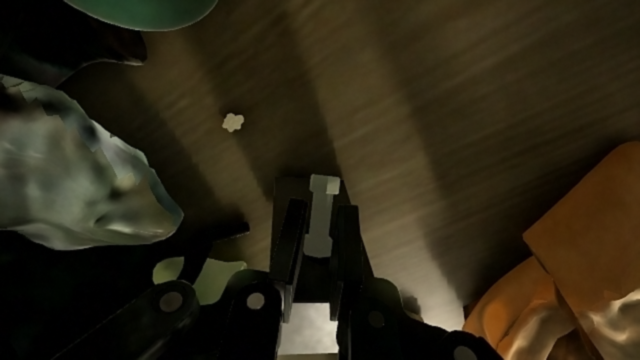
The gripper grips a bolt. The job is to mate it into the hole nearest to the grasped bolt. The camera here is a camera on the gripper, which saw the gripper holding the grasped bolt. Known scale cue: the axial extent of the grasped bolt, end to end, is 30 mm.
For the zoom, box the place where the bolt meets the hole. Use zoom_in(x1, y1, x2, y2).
zoom_in(250, 140, 410, 300)
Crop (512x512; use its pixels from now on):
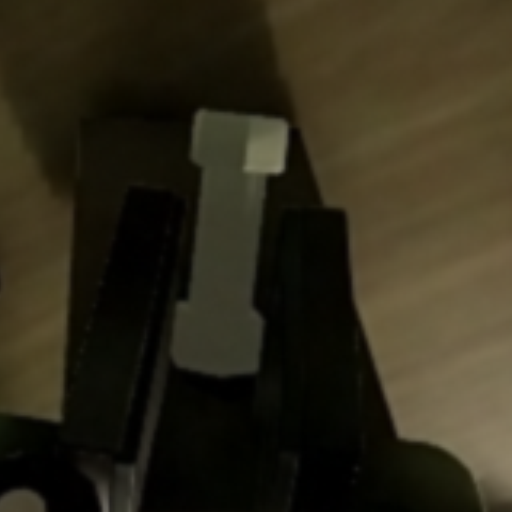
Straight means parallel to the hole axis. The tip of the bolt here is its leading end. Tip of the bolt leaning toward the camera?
Yes
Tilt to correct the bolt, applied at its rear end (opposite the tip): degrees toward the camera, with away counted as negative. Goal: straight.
30°
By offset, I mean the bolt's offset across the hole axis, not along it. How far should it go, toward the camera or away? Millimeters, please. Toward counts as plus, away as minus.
-4 mm
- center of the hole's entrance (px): (225, 364)
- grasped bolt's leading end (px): (213, 363)
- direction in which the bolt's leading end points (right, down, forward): [-0.11, 0.99, 0.01]
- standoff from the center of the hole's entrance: 3 mm
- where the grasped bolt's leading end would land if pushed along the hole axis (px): (210, 383)
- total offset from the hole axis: 4 mm
